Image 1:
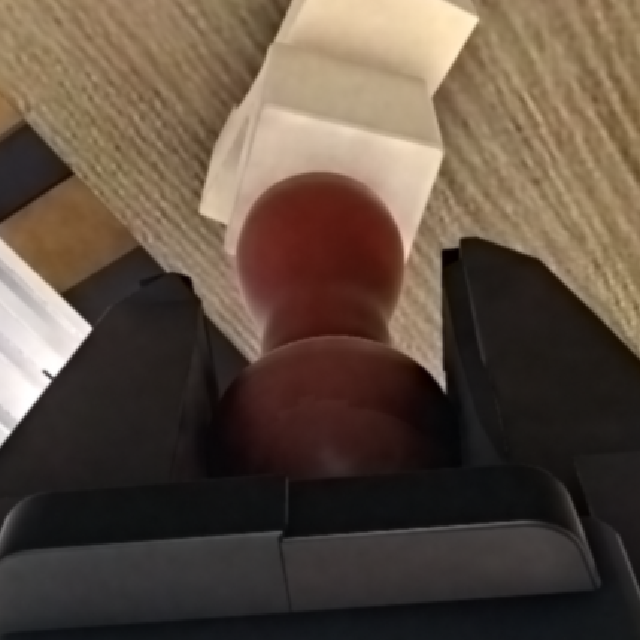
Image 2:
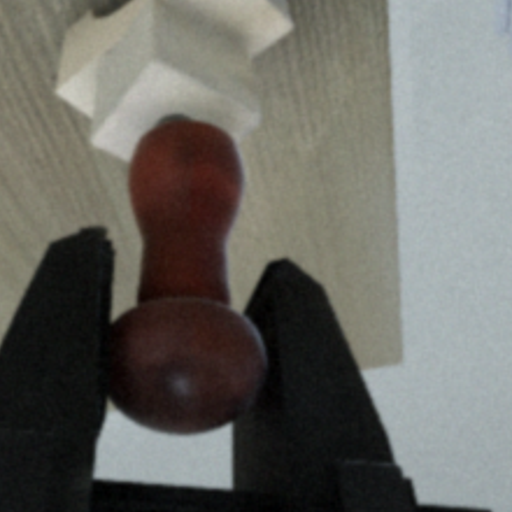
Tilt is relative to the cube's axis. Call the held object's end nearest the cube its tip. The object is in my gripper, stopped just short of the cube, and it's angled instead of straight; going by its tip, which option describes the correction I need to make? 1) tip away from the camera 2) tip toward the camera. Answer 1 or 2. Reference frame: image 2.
1
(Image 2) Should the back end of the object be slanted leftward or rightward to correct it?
It should be slanted rightward.
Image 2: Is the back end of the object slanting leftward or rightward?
It slants leftward.
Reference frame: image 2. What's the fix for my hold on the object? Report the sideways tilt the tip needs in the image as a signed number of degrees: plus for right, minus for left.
-4°
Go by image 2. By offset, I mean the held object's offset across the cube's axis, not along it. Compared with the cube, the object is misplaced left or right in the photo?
Right
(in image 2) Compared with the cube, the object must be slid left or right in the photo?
Left
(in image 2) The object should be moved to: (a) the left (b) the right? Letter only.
a
